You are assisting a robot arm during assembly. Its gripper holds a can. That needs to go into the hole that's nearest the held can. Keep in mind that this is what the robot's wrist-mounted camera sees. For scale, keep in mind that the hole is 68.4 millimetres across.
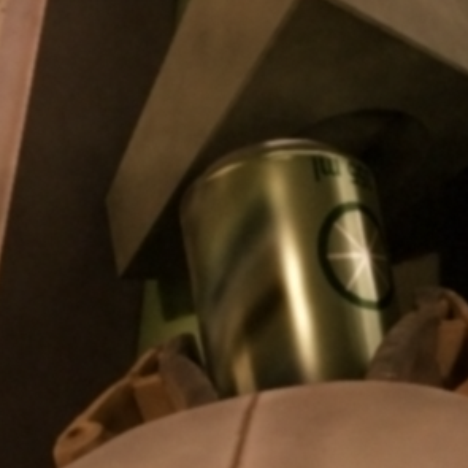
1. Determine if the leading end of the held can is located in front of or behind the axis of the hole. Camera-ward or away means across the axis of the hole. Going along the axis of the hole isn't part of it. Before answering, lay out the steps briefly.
Leading end at (273, 176), hole at (341, 174)
Gap along the axis ≈ 4.8 mm
Pushed straight in, it lands at (270, 164)
Its miss has a component of 29.5 px toward the viewer
Scale that way ≈ 1.52 px/mm
Offset = 29.5 / 1.52 = 19.4 mm
Answer: In front
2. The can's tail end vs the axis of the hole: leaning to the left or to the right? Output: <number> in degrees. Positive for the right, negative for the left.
-4
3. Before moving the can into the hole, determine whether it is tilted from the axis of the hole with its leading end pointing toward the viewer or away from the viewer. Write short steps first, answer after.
If it were straight, the can would be seen about 59° from end-on
It's seen about 66° from end-on
Its tail end leans 66 - 59 = 7° away from the viewer, so its leading end points toward the viewer
Answer: Toward
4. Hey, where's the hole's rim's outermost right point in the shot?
(429, 148)
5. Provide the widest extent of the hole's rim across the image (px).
185
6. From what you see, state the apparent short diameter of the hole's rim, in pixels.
96
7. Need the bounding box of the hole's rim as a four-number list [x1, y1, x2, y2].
[252, 109, 429, 219]
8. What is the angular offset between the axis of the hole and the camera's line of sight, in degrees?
60
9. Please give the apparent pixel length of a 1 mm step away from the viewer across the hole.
1.4
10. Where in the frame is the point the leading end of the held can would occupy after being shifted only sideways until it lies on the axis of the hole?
(344, 185)
